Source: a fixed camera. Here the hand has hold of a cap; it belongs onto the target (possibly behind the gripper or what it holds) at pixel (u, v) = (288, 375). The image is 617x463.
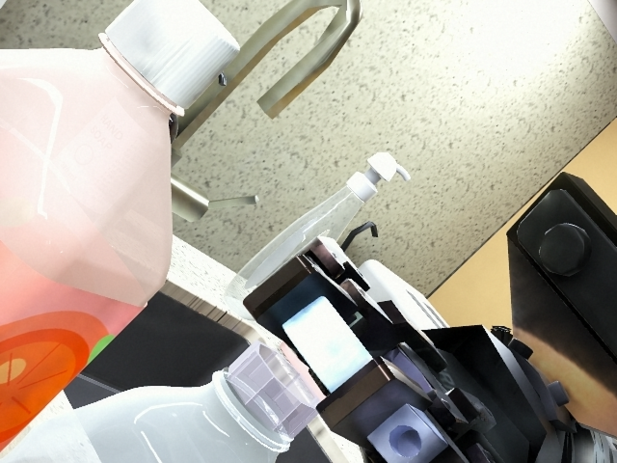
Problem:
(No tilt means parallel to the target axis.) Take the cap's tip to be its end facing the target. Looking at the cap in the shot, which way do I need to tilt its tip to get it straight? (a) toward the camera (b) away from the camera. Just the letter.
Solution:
b

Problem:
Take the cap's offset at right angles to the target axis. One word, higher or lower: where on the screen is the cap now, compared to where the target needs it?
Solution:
lower

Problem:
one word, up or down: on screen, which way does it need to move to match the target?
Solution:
up

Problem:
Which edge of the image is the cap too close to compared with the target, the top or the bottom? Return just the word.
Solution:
bottom

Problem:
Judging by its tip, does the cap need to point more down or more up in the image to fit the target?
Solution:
down

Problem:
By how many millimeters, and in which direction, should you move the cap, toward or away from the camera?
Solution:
3.8 mm away from the camera

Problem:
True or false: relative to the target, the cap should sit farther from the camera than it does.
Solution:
True
